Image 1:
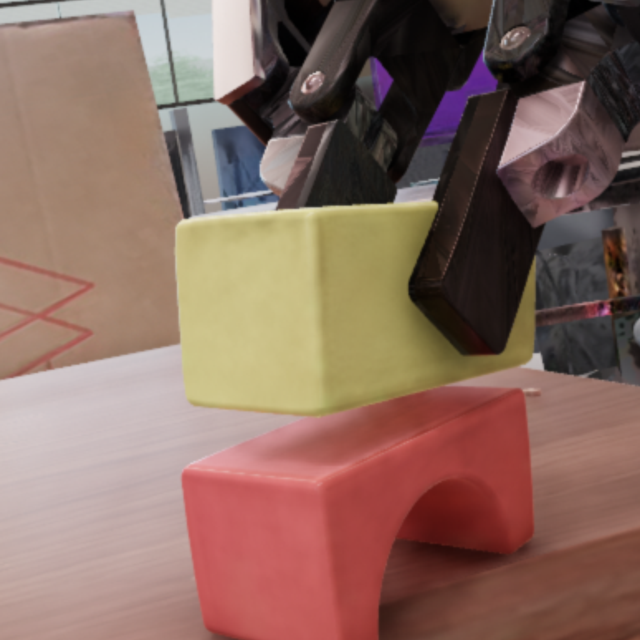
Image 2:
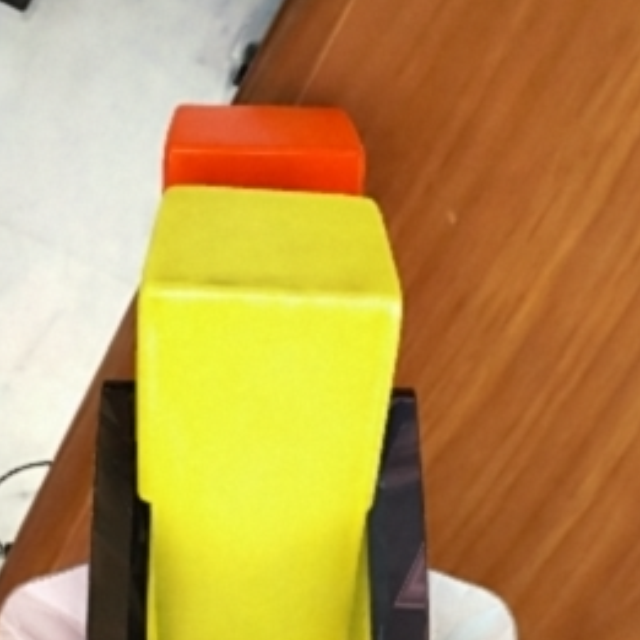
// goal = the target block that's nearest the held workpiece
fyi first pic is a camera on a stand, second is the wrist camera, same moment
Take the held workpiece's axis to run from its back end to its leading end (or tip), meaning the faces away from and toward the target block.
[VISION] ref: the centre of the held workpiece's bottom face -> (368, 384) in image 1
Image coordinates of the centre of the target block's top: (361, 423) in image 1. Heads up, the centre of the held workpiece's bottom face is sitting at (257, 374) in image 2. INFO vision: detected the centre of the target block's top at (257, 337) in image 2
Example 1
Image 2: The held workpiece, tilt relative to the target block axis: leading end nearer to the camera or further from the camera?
Nearer

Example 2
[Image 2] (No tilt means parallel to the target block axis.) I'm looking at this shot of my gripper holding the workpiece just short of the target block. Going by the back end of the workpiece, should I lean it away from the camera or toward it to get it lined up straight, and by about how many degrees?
Toward the camera, 5°

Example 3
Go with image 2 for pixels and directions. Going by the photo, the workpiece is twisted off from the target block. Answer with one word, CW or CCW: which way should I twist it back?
CCW

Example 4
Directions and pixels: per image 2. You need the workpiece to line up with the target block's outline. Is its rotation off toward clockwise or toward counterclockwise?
It's off toward clockwise.

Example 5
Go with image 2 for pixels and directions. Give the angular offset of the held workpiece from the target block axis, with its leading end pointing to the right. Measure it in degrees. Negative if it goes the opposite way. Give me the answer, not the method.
1

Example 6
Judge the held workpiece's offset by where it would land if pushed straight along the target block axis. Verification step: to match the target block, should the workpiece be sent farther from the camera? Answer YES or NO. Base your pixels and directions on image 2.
NO

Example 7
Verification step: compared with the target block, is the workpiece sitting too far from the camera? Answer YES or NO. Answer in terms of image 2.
YES
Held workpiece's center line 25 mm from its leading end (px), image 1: (362, 233)
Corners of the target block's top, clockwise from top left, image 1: (175, 467), (389, 381), (528, 384), (322, 482)
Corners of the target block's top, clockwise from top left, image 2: (159, 144), (367, 150), (342, 495), (163, 494)
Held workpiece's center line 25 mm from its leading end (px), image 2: (258, 482)
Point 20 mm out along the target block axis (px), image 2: (261, 404)
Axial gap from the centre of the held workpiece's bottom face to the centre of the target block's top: 6.1 mm
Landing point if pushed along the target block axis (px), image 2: (256, 355)
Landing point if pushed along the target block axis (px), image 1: (372, 419)

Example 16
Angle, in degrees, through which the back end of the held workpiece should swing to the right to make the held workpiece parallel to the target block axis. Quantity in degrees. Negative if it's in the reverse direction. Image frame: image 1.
-4
